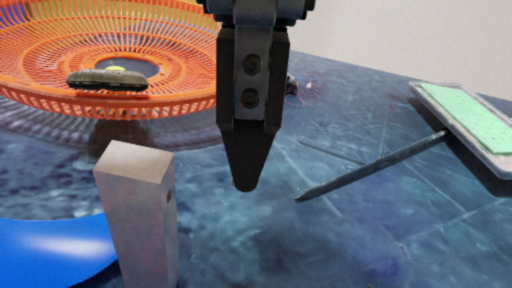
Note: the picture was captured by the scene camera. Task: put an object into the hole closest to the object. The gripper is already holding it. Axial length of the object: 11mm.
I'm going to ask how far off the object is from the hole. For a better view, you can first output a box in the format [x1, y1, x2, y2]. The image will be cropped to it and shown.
[130, 90, 290, 250]
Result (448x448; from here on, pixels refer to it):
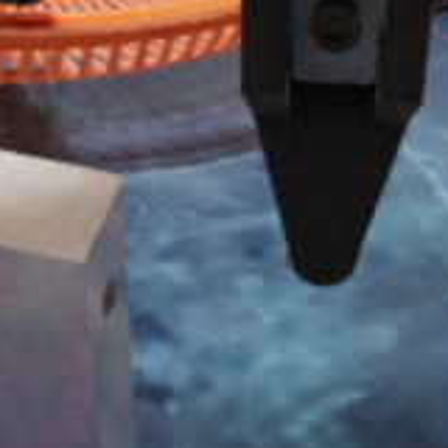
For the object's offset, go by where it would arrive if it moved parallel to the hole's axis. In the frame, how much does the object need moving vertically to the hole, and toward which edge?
11 mm, toward the bottom edge
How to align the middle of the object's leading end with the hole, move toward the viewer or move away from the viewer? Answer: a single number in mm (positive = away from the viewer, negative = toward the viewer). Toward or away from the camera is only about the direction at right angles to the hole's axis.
+2
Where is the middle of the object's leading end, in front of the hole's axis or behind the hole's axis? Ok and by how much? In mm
2 mm in front
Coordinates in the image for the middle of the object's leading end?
[282, 248]
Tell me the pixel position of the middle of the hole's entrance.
[110, 292]
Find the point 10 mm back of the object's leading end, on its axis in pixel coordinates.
[353, 265]
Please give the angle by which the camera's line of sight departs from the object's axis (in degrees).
86
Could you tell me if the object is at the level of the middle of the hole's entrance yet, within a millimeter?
No
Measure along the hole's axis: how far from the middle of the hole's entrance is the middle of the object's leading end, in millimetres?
22 mm
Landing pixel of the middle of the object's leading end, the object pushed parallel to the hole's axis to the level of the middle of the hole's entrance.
[126, 216]
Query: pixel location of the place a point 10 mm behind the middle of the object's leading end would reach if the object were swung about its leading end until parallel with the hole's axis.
[354, 263]
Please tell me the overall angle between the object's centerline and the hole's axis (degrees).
2
